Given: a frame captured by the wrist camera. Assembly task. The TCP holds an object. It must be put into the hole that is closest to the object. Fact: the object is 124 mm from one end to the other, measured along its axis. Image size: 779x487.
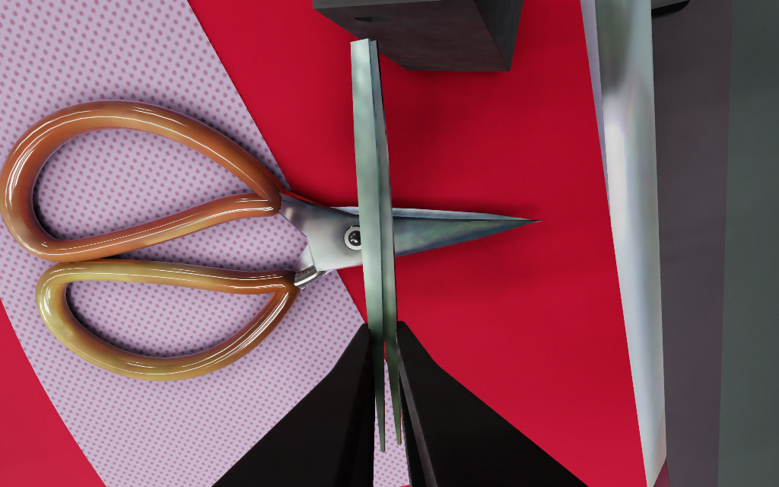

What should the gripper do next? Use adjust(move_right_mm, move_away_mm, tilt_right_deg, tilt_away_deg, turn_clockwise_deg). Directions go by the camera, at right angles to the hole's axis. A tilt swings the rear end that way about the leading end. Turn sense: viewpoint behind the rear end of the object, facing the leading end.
adjust(2.2, 0.2, -9, 2, 0)
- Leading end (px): (363,40)
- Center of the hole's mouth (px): (374,19)
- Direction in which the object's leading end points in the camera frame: [-0.06, -0.97, -0.24]
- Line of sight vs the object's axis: 73 deg
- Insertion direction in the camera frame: [0.11, -0.96, -0.26]
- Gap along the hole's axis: 5 mm
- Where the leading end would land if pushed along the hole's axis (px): (365,17)
